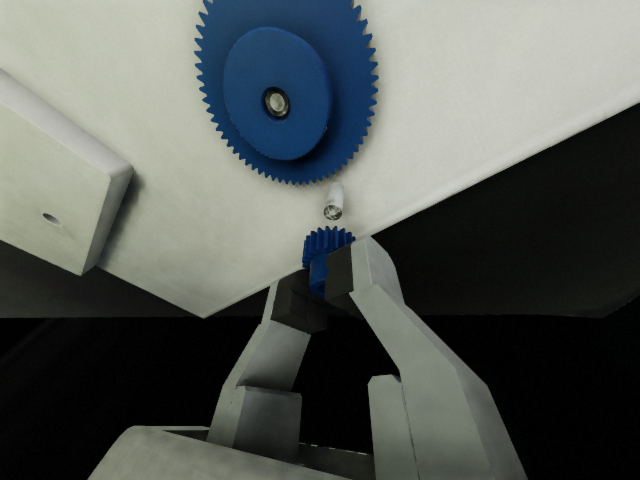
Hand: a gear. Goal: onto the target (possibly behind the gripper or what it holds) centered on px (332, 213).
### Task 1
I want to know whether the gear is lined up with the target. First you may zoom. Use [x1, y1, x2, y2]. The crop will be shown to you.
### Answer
[290, 160, 390, 260]
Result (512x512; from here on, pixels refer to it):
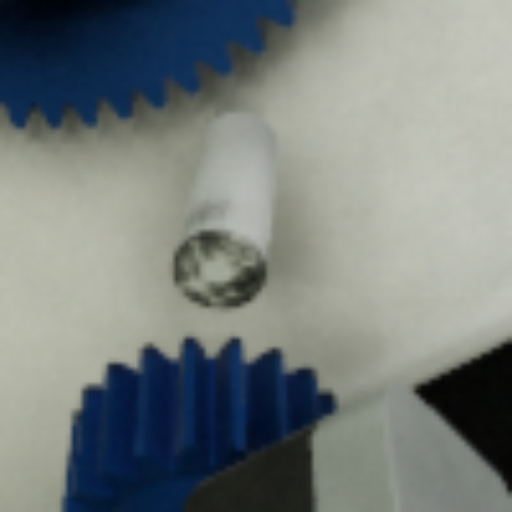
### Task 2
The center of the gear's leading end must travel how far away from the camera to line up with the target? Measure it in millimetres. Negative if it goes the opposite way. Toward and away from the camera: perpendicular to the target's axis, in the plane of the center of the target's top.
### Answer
-9.3
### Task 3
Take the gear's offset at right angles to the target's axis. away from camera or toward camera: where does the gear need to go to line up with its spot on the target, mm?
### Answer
toward camera, 9.3 mm
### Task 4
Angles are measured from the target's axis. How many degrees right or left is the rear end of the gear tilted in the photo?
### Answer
7° right.
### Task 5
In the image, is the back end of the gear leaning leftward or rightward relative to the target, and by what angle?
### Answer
Rightward, 7°
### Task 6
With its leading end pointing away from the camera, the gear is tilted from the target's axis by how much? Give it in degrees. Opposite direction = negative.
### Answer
-6
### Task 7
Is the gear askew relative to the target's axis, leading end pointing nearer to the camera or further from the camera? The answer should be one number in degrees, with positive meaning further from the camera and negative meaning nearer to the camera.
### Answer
-6
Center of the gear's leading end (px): [206, 431]
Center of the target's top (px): [218, 273]
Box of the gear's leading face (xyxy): [73, 336, 342, 509]
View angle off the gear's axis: 50 degrees
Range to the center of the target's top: 8.2 cm
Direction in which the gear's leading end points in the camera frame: [0.03, -0.75, 0.66]
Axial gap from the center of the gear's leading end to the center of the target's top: 8.9 mm
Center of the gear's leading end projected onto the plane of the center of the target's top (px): [216, 363]
